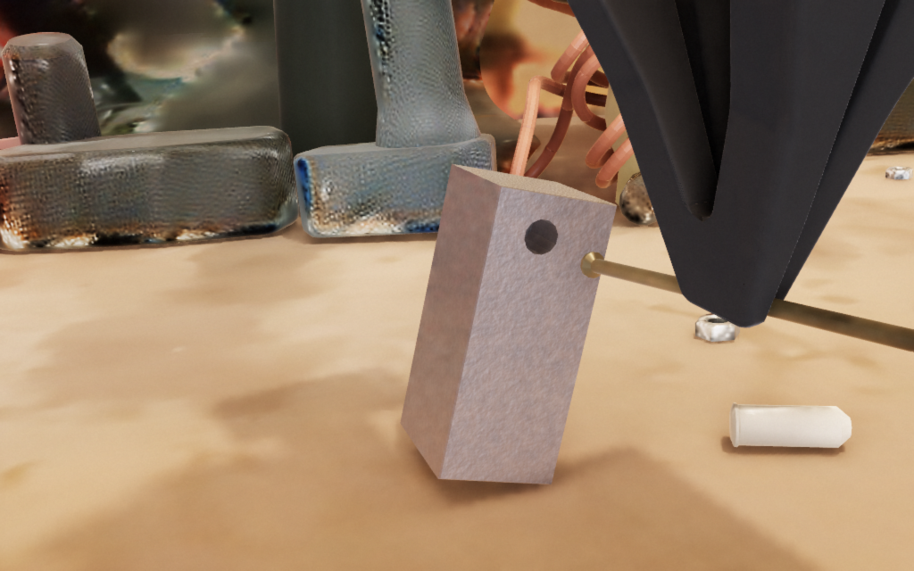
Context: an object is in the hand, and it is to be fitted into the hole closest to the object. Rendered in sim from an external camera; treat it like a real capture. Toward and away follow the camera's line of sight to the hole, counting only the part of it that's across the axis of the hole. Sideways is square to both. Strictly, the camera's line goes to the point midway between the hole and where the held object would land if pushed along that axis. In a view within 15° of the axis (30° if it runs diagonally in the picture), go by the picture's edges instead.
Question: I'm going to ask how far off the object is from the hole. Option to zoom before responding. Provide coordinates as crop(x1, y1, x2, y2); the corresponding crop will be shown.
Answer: crop(520, 190, 720, 390)
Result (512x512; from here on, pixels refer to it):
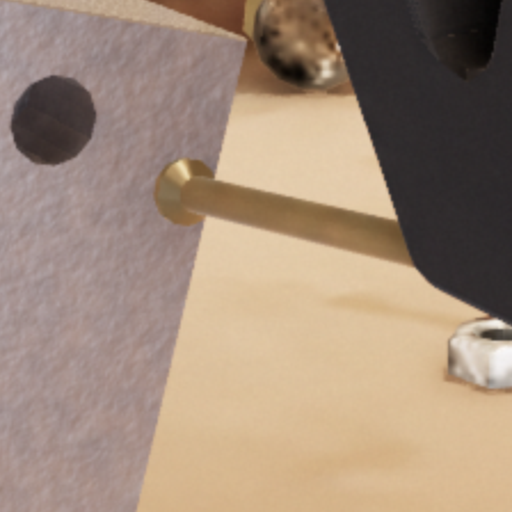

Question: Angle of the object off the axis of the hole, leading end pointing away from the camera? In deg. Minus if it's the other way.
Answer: -1

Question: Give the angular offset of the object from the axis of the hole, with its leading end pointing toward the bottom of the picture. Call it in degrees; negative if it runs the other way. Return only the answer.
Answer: 8
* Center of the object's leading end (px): (178, 190)
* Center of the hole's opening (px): (53, 120)
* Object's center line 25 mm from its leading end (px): (393, 240)
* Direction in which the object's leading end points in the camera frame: [-0.40, -0.14, 0.91]
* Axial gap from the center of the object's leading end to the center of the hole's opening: 0.0220 m
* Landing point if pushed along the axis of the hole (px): (54, 123)
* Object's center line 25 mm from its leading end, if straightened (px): (361, 287)
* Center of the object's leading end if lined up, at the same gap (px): (178, 186)
